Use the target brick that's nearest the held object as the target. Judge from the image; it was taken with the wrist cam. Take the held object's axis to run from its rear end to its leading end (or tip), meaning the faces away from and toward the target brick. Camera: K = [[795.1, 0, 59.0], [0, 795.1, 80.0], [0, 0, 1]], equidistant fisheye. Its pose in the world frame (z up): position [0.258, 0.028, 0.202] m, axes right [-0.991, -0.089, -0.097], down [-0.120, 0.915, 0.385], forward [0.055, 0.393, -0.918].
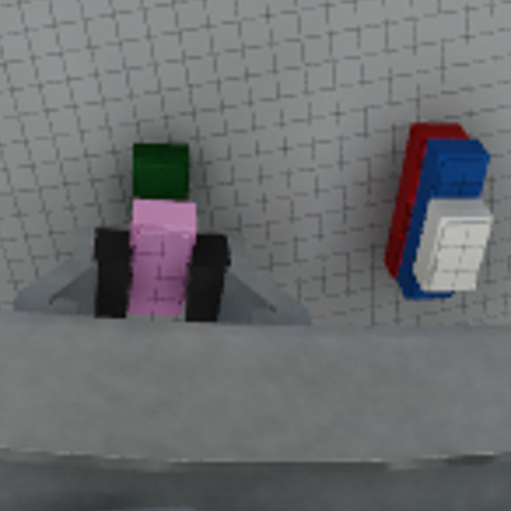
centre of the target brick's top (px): (159, 213)
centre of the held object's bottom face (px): (158, 246)
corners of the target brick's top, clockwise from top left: (136, 165), (188, 167), (181, 258), (132, 256)
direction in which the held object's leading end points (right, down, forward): [0.10, -0.51, 0.85]
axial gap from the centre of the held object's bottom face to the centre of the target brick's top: 13 mm
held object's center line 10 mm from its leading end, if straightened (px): (158, 268)
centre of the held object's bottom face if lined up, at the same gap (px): (160, 239)

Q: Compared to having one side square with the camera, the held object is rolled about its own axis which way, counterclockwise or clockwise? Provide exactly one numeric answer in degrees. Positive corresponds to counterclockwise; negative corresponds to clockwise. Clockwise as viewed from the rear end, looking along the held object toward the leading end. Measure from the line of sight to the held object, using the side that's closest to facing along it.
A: -5.9

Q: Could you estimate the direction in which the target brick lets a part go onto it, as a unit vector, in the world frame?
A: [0.00, 0.00, -1.00]

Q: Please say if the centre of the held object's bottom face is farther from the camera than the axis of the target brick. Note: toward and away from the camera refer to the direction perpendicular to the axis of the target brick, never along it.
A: yes

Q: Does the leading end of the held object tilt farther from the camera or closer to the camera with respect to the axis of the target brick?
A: closer

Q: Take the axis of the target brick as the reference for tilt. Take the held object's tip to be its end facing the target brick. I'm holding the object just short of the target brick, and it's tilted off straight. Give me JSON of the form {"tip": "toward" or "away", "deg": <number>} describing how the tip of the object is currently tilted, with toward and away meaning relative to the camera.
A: {"tip": "toward", "deg": 8.1}

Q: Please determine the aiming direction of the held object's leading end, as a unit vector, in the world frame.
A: [0.01, -0.14, -0.99]

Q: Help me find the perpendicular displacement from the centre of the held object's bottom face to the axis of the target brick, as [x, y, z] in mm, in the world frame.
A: [0.0, -2.3, 0.0]
